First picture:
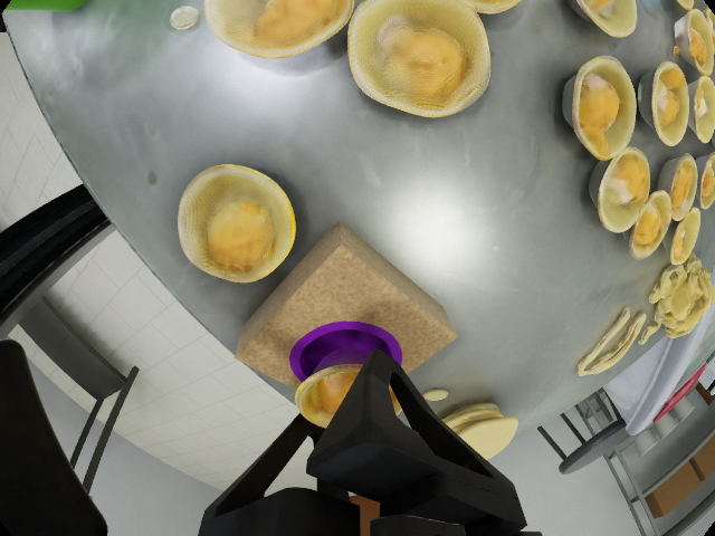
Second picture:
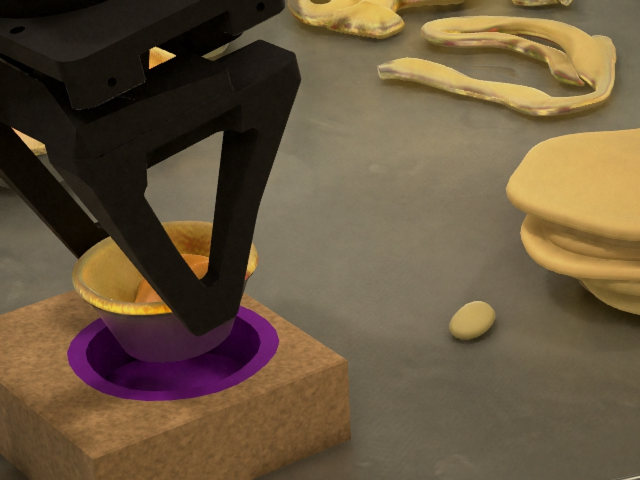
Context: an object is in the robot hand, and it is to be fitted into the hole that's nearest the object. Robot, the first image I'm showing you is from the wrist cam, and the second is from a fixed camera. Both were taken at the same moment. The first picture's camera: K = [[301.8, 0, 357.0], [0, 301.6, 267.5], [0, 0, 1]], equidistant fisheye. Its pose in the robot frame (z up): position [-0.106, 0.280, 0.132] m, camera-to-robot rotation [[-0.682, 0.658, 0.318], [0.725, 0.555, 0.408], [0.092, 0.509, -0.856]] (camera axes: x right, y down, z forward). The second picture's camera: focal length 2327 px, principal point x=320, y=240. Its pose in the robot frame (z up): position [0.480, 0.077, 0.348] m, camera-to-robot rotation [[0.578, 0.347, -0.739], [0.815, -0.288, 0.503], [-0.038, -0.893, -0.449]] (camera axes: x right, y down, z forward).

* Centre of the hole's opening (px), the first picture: x=346, y=363
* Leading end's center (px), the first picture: x=348, y=369
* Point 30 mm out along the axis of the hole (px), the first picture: x=351, y=411
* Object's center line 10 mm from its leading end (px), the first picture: x=349, y=383
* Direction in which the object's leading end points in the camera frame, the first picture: [-0.09, -0.43, 0.90]
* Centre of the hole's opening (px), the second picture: x=173, y=347
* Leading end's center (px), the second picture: x=177, y=338
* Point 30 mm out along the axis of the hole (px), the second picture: x=166, y=253
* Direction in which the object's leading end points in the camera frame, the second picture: [0.13, 0.89, 0.43]
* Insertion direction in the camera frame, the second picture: [0.04, 0.89, 0.45]
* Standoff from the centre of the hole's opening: 0.0028 m
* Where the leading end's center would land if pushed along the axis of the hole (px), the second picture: x=178, y=346
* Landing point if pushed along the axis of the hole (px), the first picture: x=348, y=365
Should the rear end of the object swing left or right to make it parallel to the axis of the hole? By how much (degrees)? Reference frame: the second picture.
Right, 5.0°
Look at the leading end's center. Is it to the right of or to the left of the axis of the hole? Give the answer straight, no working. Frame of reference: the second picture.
Right
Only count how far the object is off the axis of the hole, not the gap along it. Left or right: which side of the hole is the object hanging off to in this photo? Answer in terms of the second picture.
right
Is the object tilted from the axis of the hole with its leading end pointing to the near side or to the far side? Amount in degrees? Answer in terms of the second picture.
Near side, 1.2°
